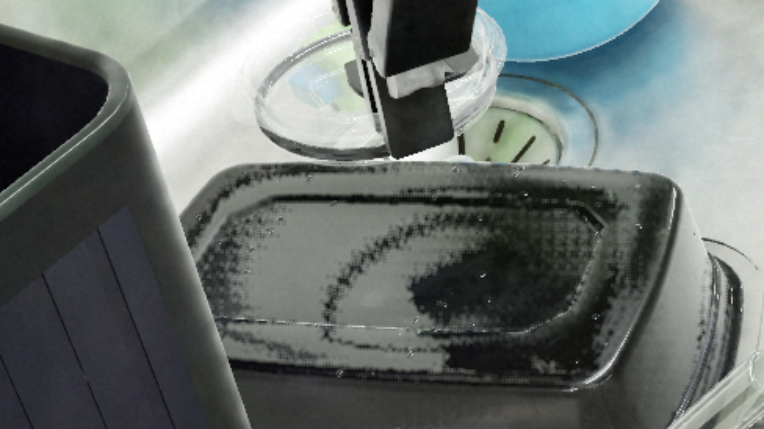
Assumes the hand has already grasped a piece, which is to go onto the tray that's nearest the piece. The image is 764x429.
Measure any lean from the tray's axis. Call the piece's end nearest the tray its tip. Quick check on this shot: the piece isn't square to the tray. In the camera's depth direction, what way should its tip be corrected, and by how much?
Away from the camera, 2°

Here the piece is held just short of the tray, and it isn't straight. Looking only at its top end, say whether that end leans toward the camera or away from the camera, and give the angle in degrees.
Away from the camera, 2°

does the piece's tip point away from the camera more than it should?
no

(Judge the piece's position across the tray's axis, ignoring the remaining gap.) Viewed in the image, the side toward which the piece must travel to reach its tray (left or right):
Left

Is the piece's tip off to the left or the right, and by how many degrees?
The left, 4°

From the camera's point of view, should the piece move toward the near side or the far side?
Toward the near side.

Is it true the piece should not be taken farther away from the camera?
Yes

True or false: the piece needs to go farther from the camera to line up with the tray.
False
